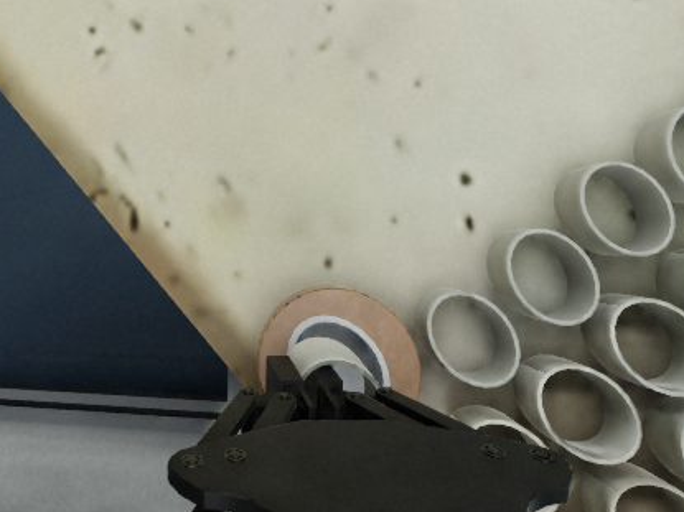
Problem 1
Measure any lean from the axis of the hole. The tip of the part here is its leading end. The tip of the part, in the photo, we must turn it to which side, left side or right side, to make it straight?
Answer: right
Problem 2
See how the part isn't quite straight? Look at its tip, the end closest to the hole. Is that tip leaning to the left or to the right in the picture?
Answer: Left
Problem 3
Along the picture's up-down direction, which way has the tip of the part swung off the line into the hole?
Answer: Upward
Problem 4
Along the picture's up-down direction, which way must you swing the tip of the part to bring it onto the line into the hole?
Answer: Downward
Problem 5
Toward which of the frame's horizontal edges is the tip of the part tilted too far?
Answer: Toward the top edge
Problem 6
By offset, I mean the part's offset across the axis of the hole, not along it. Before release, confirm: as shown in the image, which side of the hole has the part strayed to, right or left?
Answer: Left
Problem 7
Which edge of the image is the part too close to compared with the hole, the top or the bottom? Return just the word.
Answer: bottom
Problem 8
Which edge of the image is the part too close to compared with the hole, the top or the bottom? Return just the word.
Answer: bottom
